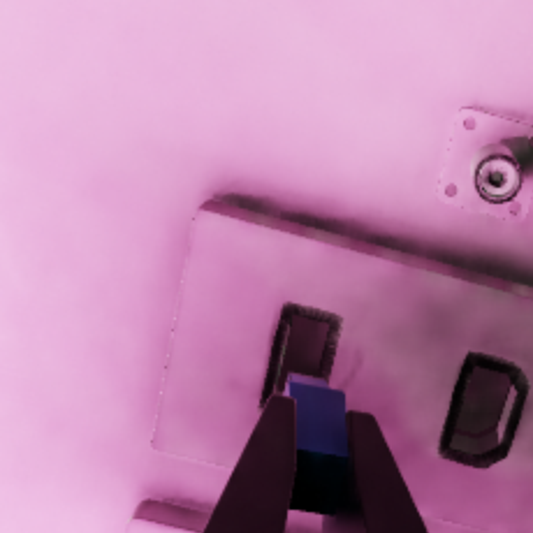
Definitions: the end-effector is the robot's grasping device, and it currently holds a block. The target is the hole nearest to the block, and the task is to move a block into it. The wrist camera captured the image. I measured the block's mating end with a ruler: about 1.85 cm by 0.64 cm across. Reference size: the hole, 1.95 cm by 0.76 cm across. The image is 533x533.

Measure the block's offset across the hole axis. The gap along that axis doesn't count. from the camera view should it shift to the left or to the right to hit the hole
to the left
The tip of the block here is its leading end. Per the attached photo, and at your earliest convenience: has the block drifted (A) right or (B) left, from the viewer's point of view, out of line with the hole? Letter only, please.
A
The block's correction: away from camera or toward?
Toward the camera.
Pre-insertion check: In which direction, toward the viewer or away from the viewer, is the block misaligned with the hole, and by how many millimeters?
Away from the viewer, 3.1 mm
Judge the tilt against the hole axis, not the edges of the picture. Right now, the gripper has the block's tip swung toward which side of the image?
Left
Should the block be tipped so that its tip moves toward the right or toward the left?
Its tip should move toward the right.
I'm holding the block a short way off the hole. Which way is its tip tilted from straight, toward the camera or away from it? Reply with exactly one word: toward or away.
away
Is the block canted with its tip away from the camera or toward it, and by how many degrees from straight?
Tip away from the camera, 8°
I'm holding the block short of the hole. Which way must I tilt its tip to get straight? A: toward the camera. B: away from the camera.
A
